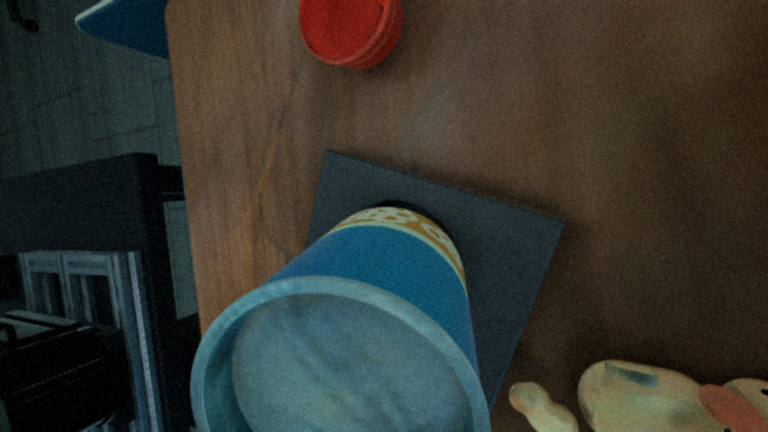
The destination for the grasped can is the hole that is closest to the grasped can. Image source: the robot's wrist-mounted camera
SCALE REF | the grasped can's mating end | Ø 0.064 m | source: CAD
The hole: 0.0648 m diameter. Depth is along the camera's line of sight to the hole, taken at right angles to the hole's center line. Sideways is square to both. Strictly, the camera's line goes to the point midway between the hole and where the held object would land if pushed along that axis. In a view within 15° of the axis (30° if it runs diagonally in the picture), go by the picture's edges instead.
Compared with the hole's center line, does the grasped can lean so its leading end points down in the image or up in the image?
Up
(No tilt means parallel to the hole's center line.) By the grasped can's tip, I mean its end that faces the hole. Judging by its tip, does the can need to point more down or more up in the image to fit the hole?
down
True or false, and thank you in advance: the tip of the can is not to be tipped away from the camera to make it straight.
True
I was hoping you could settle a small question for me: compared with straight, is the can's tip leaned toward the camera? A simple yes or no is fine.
No
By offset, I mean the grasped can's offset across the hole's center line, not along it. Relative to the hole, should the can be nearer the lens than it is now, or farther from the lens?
Farther
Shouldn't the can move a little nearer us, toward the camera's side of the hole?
No
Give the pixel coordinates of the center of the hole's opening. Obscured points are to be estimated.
(392, 270)
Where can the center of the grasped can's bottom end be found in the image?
(388, 279)
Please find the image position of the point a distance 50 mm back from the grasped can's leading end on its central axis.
(360, 347)
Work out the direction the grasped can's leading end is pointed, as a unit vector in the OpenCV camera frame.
[0.17, -0.21, 0.96]
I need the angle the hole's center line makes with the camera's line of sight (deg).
28 degrees
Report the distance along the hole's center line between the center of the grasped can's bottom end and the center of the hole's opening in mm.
9.8 mm
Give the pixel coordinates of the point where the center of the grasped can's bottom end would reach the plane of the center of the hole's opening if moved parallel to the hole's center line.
(397, 274)
